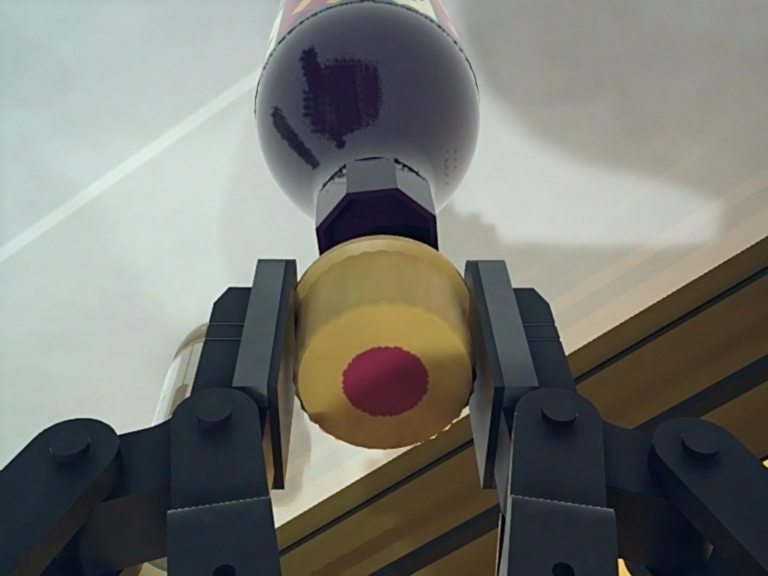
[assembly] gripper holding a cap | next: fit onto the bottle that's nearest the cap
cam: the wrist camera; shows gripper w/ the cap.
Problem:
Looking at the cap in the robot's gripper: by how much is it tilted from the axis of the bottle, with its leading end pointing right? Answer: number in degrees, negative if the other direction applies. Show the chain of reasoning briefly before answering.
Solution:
Leading end at (381, 317)
10 mm back along its center line: (383, 347)
If it were straight, that would be at (383, 348)
The difference has a component of 0.2 px right
At about 5.84 px/mm, that's 0.2 / 5.84 = 0.0 mm
Its rear end leans asin(0.0 / 10) = 0° that way
Answer: 0

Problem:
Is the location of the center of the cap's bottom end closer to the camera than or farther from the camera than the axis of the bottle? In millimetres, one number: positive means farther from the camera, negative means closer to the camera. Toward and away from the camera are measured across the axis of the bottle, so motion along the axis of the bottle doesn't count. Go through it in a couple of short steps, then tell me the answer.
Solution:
Leading end at (381, 317), bottle at (378, 245)
Gap along the axis ≈ 23.3 mm
Pushed straight on, it lands at (377, 256)
Its miss has a component of 10.9 px farther from the camera
Scale that way ≈ 4.35 px/mm
Offset = 10.9 / 4.35 = 2.5 mm
Answer: 2.5

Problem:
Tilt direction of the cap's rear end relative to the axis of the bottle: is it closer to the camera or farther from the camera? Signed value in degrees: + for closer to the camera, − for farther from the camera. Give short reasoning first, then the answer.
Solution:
Leading end at (381, 317)
10 mm back along its center line: (383, 347)
If it were straight, that would be at (383, 348)
The difference has a component of 0.4 px closer to the camera
At about 4.84 px/mm, that's 0.4 / 4.84 = 0.1 mm
Its rear end leans asin(0.1 / 10) = 1° that way, so its leading end points farther from the camera
Answer: 1
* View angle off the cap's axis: 32°
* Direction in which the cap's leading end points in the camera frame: [-0.04, -0.50, 0.87]
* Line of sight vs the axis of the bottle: 28°
